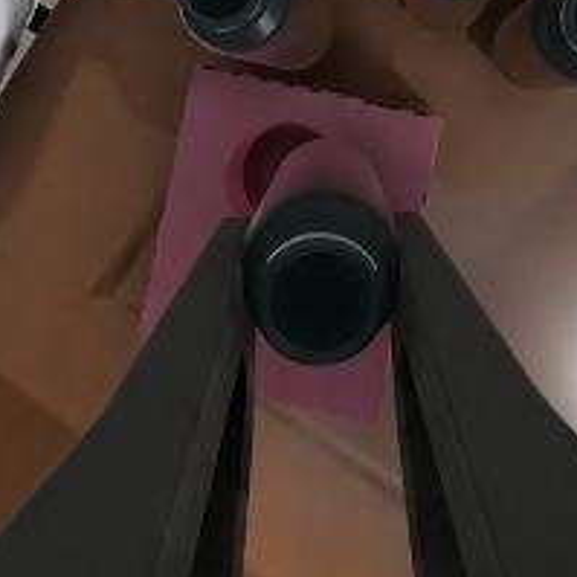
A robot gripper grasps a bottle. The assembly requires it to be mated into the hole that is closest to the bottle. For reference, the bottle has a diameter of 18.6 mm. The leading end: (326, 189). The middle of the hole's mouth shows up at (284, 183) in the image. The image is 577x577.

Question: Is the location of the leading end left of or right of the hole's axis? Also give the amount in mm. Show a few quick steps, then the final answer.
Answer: Leading end at (326, 189), hole at (284, 183)
Gap along the axis ≈ 3.0 mm
Pushed straight in, it lands at (328, 187)
Its miss has a component of 43.7 px right
Scale that way ≈ 5.29 px/mm
Offset = 43.7 / 5.29 = 8.3 mm
Answer: 8.3 mm right

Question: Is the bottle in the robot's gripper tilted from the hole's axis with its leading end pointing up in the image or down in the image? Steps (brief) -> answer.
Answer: Leading end at (326, 189)
50 mm back along its center line: (321, 264)
If it were straight, that would be at (272, 241)
The difference has a component of 22.2 px down in the image
At about 8.77 px/mm, that's 22.2 / 8.77 = 2.5 mm
Its back end leans asin(2.5 / 50) = 3° that way, so its leading end points up in the image
Answer: up

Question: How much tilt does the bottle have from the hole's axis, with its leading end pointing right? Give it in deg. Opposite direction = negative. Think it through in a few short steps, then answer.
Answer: Leading end at (326, 189)
50 mm back along its center line: (321, 264)
If it were straight, that would be at (272, 241)
The difference has a component of 48.9 px right
At about 8.72 px/mm, that's 48.9 / 8.72 = 5.6 mm
Its back end leans asin(5.6 / 50) = 6° that way, so its leading end points left
Answer: -6

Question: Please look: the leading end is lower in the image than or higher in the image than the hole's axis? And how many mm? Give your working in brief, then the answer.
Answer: Leading end at (326, 189), hole at (284, 183)
Gap along the axis ≈ 3.0 mm
Pushed straight in, it lands at (328, 187)
Its miss has a component of 3.7 px down in the image
Scale that way ≈ 5.33 px/mm
Offset = 3.7 / 5.33 = 0.7 mm
Answer: 0.7 mm lower
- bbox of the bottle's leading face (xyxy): [275, 138, 377, 239]
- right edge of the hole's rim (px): (345, 183)
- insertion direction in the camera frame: [0.08, -0.02, 1.00]
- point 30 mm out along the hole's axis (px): (247, 206)
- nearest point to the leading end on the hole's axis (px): (281, 185)
